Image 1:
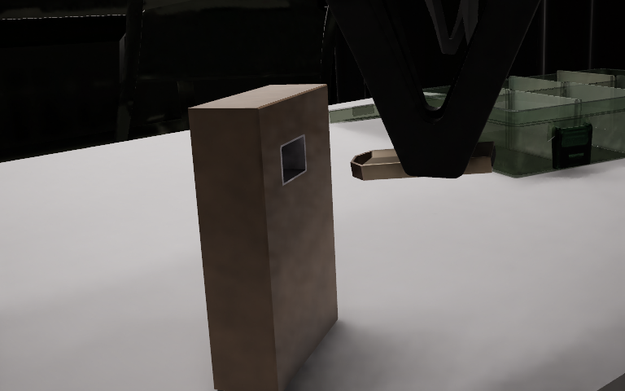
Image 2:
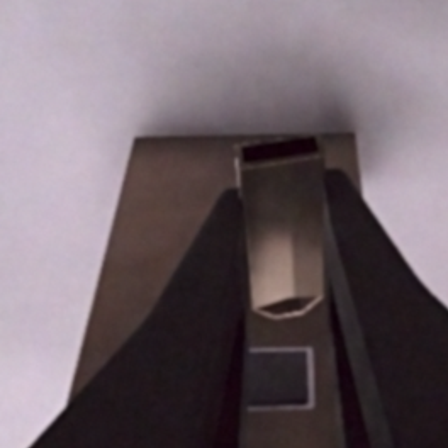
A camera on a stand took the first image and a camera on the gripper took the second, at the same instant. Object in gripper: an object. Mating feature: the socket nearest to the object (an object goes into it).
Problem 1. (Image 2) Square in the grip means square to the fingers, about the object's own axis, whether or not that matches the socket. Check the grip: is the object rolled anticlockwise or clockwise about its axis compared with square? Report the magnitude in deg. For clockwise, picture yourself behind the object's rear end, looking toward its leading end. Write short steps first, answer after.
Across its leading end, its midline runs from (264, 309) to (309, 300)
Square in the fingers, that would run from (264, 306) to (309, 303)
So it's rolled about 8° anticlockwise
Final answer: 8 deg anticlockwise

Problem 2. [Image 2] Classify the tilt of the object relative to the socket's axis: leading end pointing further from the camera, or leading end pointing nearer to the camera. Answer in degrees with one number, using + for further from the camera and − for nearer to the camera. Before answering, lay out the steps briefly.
If it were straight, the object would be seen about 36° from end-on
It's seen about 31° from end-on
Its rear end leans 36 - 31 = 5° nearer to the camera, so its leading end points further from the camera
Final answer: 5

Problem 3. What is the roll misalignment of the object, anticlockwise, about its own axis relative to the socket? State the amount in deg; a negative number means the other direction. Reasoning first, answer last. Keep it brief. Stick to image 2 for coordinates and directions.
Across its leading end, its midline runs from (264, 309) to (309, 300)
Matched to the socket, that would run from (264, 305) to (309, 304)
So it's rolled about 9° anticlockwise
Final answer: 9
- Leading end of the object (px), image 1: (353, 166)
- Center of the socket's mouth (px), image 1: (294, 159)
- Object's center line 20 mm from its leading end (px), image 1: (425, 161)
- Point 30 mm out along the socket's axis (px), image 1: (395, 161)
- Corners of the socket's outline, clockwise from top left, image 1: (281, 147), (303, 136), (305, 169), (283, 183)
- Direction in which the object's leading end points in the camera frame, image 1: [-0.93, 0.05, 0.35]
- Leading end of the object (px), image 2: (287, 305)
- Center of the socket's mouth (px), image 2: (258, 378)
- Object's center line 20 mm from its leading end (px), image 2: (283, 229)
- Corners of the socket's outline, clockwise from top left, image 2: (211, 352), (307, 350), (309, 405), (205, 408)
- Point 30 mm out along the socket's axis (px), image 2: (251, 265)
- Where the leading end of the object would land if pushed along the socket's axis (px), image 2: (288, 375)
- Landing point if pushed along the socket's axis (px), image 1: (287, 164)
